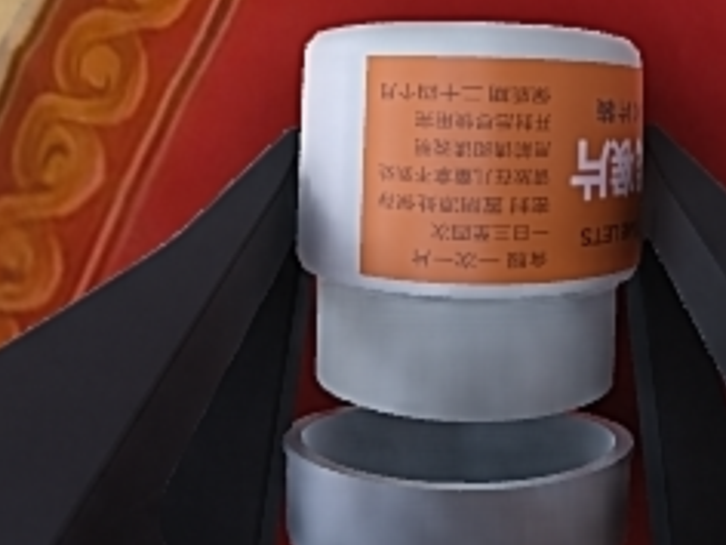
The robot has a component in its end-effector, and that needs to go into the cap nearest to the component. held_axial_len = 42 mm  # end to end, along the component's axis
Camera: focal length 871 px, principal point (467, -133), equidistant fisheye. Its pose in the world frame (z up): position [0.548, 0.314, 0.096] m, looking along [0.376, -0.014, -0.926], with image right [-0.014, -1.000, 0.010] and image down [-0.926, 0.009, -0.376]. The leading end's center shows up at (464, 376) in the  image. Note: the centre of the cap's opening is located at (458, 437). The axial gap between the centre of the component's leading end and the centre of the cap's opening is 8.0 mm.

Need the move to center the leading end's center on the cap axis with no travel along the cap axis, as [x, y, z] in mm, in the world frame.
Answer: [0.0, 0.6, 0.5]

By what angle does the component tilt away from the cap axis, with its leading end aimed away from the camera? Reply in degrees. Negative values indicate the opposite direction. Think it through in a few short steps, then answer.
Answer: If it were straight, the component would be seen about 78° from end-on
It's seen about 74° from end-on
Its back end leans 78 - 74 = 4° closer to the camera, so its leading end points farther from the camera
So: +4

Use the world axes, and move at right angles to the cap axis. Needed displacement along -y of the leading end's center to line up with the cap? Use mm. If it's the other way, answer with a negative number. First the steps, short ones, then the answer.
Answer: Move right ≈ -0.6 mm, along [-0.03, -1.00, 0.01]
Move farther from the camera ≈ -0.5 mm, along [0.00, -0.01, -1.00]
y: -0.6 × -1.0 + -0.5 × -0.01 = 0.6 mm
So: -0.6

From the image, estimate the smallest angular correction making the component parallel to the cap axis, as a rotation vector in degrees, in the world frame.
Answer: [0, 4, 1]

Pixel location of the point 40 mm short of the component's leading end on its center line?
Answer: (473, 57)

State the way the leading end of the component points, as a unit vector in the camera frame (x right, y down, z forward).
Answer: [-0.03, 0.95, -0.30]

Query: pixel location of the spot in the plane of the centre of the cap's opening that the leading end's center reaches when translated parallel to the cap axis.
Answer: (463, 436)

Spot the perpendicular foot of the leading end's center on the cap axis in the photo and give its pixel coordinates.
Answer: (459, 376)
